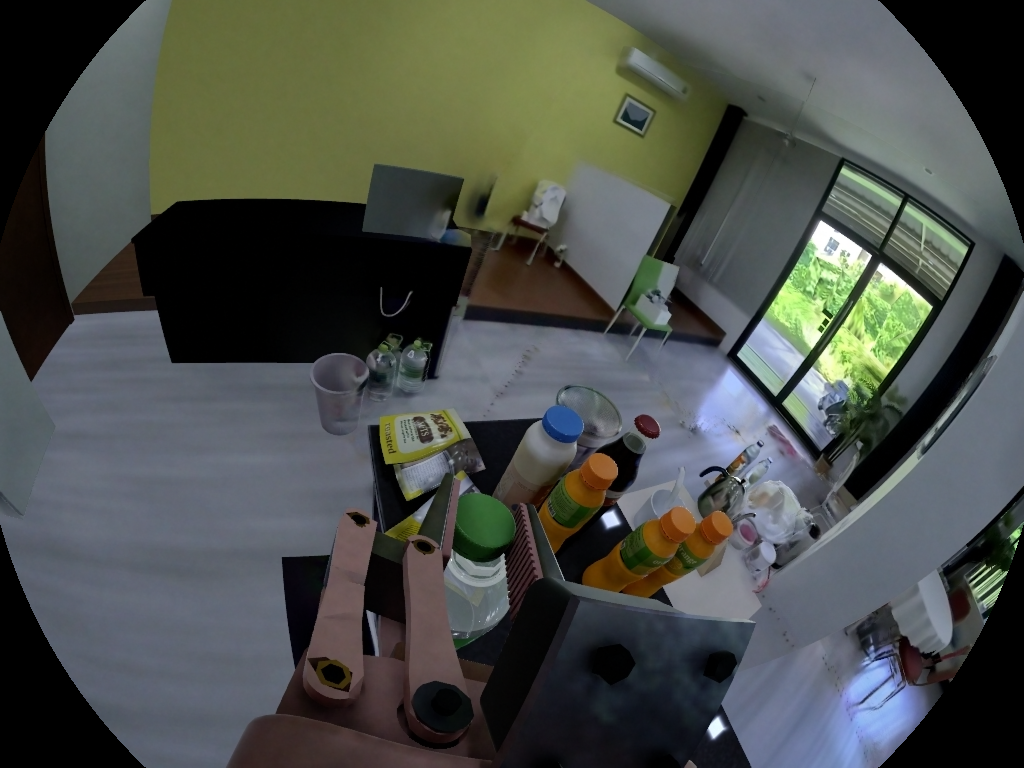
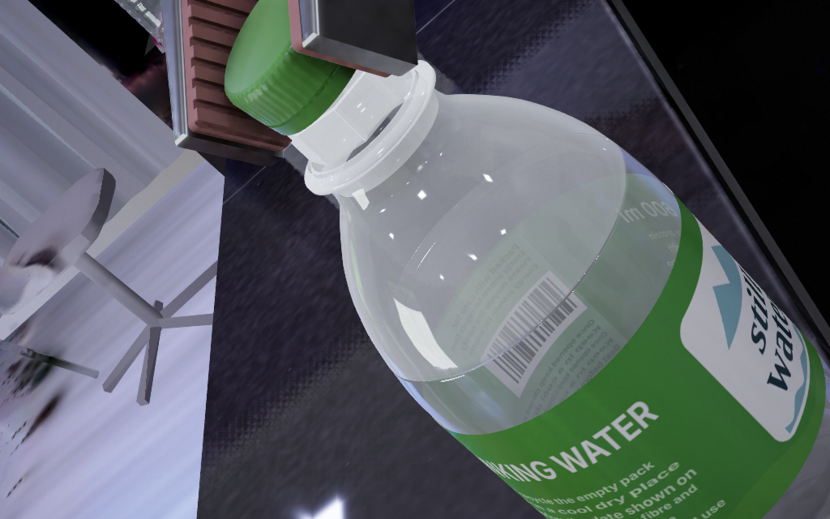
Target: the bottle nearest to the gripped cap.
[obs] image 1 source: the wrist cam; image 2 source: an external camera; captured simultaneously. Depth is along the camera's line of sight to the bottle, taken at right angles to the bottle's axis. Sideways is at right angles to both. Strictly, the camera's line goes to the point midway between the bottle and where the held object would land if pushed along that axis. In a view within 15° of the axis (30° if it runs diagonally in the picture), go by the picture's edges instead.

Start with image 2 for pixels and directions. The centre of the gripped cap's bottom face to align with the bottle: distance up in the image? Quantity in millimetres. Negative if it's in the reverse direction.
-2.7

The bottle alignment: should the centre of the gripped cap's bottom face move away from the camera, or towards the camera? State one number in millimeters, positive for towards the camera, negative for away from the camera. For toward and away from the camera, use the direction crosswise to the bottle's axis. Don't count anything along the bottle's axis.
-5.7

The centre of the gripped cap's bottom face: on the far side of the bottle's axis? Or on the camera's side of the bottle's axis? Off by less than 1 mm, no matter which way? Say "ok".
camera's side
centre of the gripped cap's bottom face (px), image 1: [475, 533]
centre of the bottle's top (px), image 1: [484, 546]
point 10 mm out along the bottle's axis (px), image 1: [490, 537]
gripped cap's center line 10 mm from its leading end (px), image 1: [483, 520]
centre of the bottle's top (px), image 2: [328, 87]
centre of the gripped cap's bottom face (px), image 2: [324, 61]
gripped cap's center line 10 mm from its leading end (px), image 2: [277, 31]
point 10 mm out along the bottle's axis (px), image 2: [288, 48]
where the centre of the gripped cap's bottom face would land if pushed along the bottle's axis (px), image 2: [345, 82]
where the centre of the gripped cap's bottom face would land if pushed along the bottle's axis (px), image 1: [472, 538]

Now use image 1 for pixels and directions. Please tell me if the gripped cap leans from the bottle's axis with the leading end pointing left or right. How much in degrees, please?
left, 1 degree
